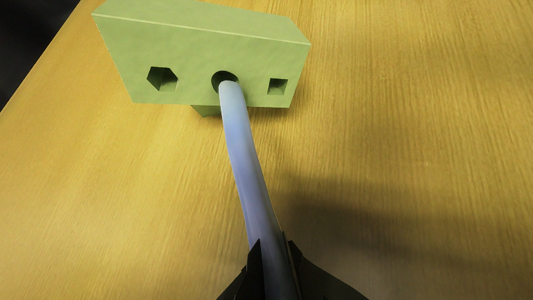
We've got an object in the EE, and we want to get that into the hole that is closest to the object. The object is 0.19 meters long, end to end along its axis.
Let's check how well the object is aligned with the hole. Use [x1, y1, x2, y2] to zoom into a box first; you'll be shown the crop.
[150, 10, 270, 130]
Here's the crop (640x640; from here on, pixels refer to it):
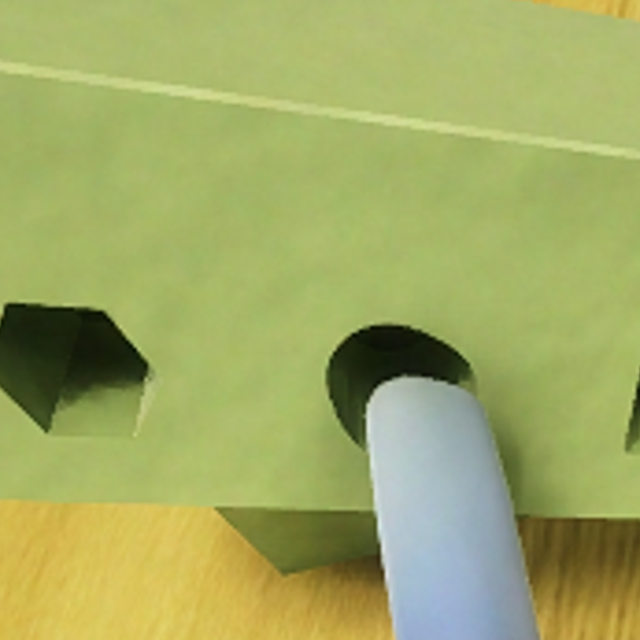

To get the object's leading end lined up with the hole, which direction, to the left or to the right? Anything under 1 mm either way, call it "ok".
left

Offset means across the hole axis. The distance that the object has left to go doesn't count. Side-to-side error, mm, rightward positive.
2 mm

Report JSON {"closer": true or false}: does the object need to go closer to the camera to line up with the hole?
{"closer": true}

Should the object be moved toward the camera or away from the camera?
toward the camera

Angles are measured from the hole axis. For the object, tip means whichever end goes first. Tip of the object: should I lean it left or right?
Right.

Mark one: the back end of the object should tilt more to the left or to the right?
left

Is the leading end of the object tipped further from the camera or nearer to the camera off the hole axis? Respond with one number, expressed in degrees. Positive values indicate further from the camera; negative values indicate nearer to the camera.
-6.1
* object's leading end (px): [419, 414]
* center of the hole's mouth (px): [401, 395]
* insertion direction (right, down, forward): [-0.20, -0.78, 0.60]
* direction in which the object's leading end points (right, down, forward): [-0.26, -0.83, 0.50]
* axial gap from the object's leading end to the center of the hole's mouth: 1 mm
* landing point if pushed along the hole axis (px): [419, 407]
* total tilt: 7.5 degrees
